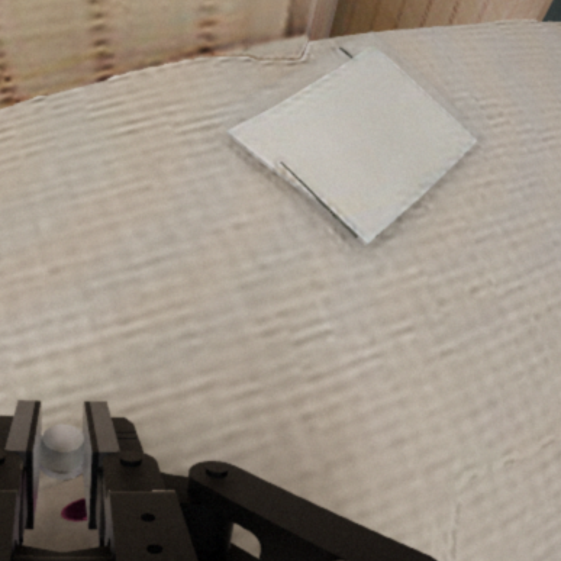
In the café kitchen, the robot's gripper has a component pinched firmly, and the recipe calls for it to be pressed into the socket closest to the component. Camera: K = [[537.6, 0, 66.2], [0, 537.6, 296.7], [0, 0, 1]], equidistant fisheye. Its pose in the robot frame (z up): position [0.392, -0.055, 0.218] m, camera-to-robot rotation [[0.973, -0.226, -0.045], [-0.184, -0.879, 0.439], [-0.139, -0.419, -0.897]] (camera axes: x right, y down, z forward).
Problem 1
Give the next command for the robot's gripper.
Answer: Swing the component's rear end 11° to the left and 27° further from the camera, pivoting on its leading end. Shift the component 4.1 mm to the right and 2.0 mm further from the camera. Then slide it straight in.

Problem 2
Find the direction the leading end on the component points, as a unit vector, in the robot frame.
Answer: [-0.24, -0.56, -0.79]

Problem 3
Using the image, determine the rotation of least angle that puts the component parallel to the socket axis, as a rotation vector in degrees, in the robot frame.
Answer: [-25, -7, 13]

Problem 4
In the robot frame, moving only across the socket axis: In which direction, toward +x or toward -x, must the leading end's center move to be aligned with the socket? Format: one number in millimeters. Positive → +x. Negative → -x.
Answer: +3.8
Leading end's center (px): (62, 463)
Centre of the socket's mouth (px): (87, 508)
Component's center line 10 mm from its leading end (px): (62, 439)
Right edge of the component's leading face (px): (85, 460)
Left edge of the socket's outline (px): (63, 514)
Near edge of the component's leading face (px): (64, 480)
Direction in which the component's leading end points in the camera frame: [-0.02, 0.88, 0.47]
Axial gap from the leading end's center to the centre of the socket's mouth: 17.7 mm
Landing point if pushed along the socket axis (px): (75, 514)
